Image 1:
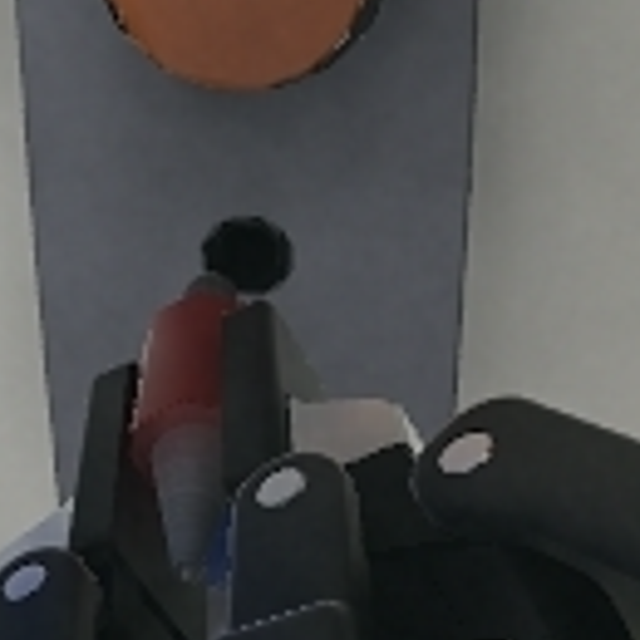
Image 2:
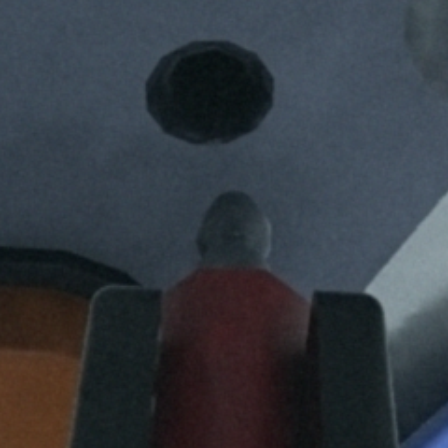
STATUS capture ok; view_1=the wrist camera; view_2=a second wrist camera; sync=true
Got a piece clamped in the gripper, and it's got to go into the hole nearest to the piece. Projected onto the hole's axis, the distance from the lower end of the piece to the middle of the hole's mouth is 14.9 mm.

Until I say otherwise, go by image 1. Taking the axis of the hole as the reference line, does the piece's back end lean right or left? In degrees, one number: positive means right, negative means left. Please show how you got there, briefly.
Leading end at [211, 286]
50 mm back along its center line: [195, 480]
If it were straight, that would be at [169, 495]
The difference has a component of 22.6 px right
At about 8.77 px/mm, that's 22.6 / 8.77 = 2.6 mm
Its back end leans asin(2.6 / 50) = 3° that way, so its leading end points left
Final answer: +3
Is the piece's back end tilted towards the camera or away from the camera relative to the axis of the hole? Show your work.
If it were straight, the piece would be seen about 30° from end-on
It's seen about 27° from end-on
Its back end leans 30 - 27 = 3° towards the camera, so its leading end points away from the camera
Final answer: towards
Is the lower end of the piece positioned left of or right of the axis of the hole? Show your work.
Leading end at [211, 286], hole at [247, 257]
Gap along the axis ≈ 14.9 mm
Pushed straight in, it lands at [221, 239]
Its miss has a component of 28.6 px left
Scale that way ≈ 6.3 px/mm
Offset = 28.6 / 6.3 = 4.5 mm
Final answer: left
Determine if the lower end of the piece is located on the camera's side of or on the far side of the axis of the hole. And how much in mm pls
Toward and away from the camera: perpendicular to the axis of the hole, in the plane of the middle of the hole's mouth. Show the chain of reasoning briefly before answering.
Image 1: leading end at [211, 286], hole at [247, 257]
Image 2: leading end at [234, 206], hole at [210, 94]
Let g be the gap along the axis, d the offset away from image 1's camera, and s the offset to the right in image 1
s ≈ -4.5 mm
In image 1 it looks 5.0 mm out along the axis: 0.48 g + 0.88 d + 0.02 s = 5.0
In image 2 it looks 12.7 mm out along the axis: 0.59 g - 0.59 d - 0.55 s = 12.7
Solving: g = 15.0 mm, d = -2.4 mm
Final answer: camera's side, 2.4 mm
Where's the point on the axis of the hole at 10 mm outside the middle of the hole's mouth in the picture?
[242, 288]
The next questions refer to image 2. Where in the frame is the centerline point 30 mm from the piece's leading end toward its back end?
[229, 416]
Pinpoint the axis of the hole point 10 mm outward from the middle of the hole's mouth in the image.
[214, 146]
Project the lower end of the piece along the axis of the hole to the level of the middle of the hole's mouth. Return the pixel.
[227, 125]
